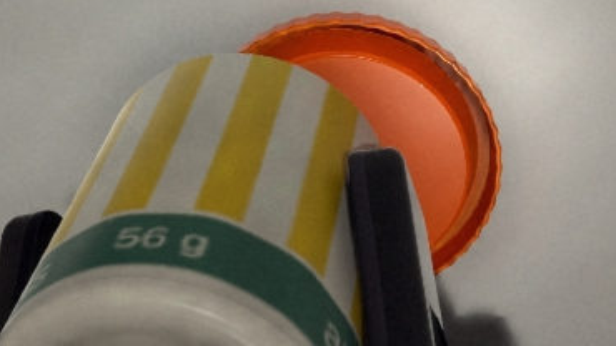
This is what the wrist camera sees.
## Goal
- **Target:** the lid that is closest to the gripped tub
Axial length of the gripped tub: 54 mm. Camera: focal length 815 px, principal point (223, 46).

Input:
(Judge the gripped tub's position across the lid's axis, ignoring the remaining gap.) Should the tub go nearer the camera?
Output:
Yes
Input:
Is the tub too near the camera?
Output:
No
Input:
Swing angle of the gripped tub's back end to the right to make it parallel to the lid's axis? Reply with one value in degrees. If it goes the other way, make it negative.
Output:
2
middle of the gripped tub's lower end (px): (242, 192)
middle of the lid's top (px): (340, 171)
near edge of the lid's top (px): (360, 52)
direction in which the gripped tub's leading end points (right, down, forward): [0.18, -0.30, 0.94]
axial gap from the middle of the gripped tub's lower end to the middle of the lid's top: 9 mm
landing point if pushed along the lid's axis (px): (249, 166)
